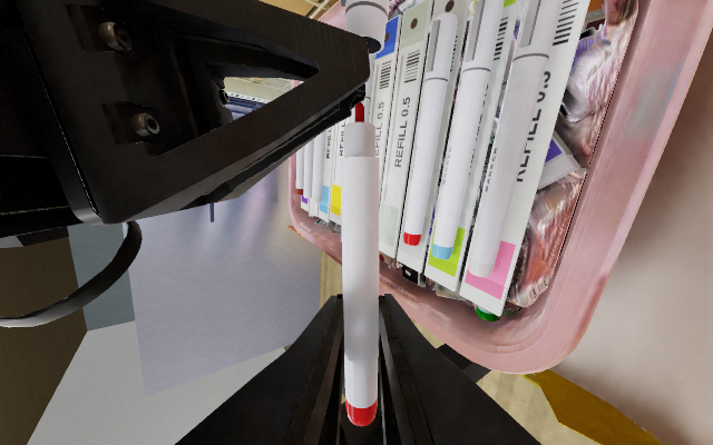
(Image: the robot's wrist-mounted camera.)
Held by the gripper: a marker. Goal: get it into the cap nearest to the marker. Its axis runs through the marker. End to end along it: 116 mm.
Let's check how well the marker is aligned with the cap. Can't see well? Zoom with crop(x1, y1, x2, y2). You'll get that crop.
crop(200, 0, 450, 250)
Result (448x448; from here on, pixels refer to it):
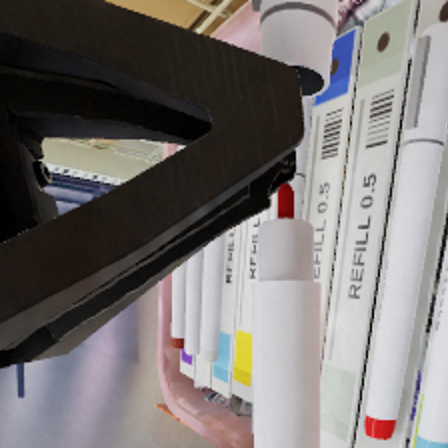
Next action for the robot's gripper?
Tilt the marker's tail end 4.9 deg left and 2.7 deg away from the camera, pivoting on its leading end. Shift the marker 6.1 mm away from the camera. Then guide it straight in.
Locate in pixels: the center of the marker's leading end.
(285, 183)
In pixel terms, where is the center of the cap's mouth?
(293, 81)
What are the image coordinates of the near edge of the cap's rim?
(295, 65)
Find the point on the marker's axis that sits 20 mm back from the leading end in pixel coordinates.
(286, 295)
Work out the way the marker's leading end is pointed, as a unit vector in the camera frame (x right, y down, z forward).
[-0.01, -0.99, -0.15]
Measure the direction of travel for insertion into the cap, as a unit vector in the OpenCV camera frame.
[0.08, -0.98, -0.19]
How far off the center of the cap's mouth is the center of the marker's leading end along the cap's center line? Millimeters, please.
19.4 mm
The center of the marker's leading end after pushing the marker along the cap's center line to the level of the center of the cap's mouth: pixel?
(294, 64)
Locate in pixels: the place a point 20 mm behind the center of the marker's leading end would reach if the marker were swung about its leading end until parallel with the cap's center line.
(277, 295)
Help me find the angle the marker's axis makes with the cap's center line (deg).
5.6 deg
